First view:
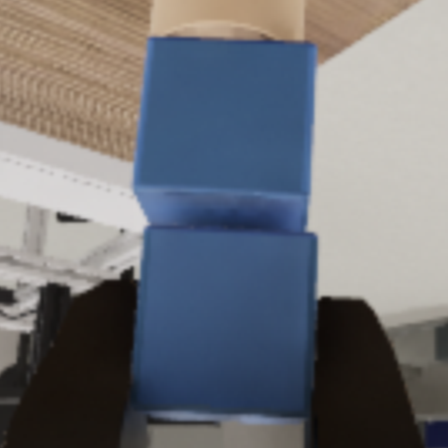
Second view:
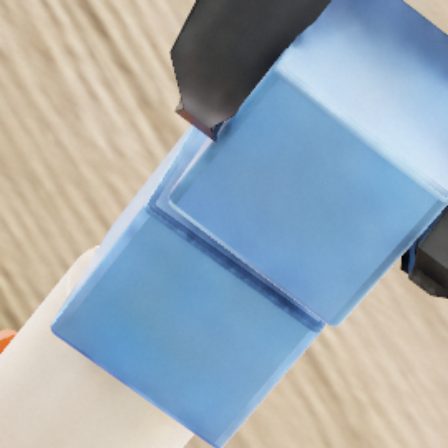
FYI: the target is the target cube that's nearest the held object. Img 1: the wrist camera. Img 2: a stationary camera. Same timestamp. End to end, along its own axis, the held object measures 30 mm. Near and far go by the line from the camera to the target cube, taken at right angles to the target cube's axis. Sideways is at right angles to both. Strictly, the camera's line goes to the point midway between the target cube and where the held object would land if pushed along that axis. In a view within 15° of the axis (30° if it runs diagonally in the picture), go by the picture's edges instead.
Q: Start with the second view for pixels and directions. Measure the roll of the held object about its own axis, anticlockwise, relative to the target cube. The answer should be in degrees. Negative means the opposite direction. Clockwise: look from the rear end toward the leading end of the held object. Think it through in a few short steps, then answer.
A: Across its leading end, its midline runs from x=201, y=146 to x=370, y=274
Matched to the target cube, that would run from x=200, y=147 to x=370, y=273
So it's rolled about 2° clockwise
So: -2

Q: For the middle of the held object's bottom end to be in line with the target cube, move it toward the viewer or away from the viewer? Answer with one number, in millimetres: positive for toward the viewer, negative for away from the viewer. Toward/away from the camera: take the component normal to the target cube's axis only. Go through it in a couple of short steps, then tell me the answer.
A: The second view: leading end at x=285, y=210, target cube at x=266, y=212
The first view: leading end at x=233, y=250, target cube at x=225, y=223
Let g be the gap along the axis, d the offset away from the second view's camera, and s the offset to the right in the second view
s ≈ 1.9 mm
In the second view it looks 1.9 mm out along the axis: 0.79 g + 0.61 d = 1.9
In the first view it looks 4.7 mm out along the axis: 0.94 g - 0.34 d = 4.7
Solving: g = 4.2 mm, d = -2.3 mm
So: -2.3

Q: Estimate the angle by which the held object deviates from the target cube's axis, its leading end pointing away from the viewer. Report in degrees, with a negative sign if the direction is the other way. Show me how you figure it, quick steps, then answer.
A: If it were straight, the held object would be seen about 53° from end-on
It's seen about 50° from end-on
Its rear end leans 53 - 50 = 3° toward the viewer, so its leading end points away from the viewer
So: +3

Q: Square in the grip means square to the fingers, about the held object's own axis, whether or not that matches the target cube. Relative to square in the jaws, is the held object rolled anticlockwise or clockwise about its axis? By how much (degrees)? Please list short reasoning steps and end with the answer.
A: Across its leading end, its midline runs from x=201, y=146 to x=370, y=274
Square in the fingers, that would run from x=200, y=147 to x=370, y=273
So it's rolled about 1° clockwise
So: clockwise, 1°
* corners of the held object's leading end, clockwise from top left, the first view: x=142, y=221, x=319, y=230, x=307, y=273, x=163, y=266
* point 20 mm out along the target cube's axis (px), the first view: x=217, y=332
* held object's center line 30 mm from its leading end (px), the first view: x=224, y=417
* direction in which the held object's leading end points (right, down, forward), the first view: [0.05, -0.98, 0.20]
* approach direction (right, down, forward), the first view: [0.06, -0.97, 0.24]
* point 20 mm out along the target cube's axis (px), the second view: x=340, y=121
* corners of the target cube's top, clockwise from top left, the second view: x=211, y=97, x=383, y=221, x=323, y=332, x=144, y=203
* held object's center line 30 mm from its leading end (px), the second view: x=399, y=77
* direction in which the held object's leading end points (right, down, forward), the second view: [-0.53, 0.60, 0.60]
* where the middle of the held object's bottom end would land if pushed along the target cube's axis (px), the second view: x=270, y=229
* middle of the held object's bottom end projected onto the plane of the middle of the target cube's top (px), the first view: x=235, y=228

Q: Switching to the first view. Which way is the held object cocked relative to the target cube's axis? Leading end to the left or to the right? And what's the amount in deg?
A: left, 1°

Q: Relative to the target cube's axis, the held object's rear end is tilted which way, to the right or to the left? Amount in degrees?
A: right, 1°
